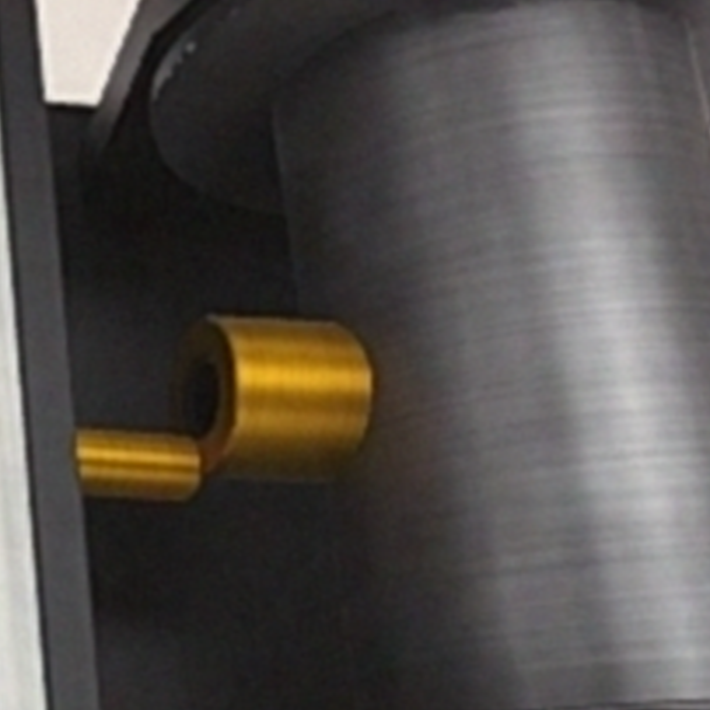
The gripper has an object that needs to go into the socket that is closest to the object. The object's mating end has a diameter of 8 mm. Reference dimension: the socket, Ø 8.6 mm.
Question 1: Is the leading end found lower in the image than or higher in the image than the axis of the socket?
Lower
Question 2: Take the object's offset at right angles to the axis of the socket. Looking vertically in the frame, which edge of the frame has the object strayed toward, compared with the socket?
The bottom edge
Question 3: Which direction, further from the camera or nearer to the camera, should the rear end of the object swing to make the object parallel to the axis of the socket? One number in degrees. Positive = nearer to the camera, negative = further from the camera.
-4
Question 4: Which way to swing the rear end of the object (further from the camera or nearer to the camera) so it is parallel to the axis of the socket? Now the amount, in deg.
4° further
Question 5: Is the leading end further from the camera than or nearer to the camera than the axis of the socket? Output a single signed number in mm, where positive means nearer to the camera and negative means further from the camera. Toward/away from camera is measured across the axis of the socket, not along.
-1.4
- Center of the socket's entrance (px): [201, 397]
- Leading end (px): [189, 468]
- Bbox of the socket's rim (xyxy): [185, 359, 217, 434]
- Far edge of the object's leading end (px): [173, 467]
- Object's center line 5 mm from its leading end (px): [151, 466]
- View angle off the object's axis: 62°
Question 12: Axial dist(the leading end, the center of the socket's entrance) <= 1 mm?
Yes
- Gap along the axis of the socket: 0.5 mm
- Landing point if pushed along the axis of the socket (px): [193, 469]
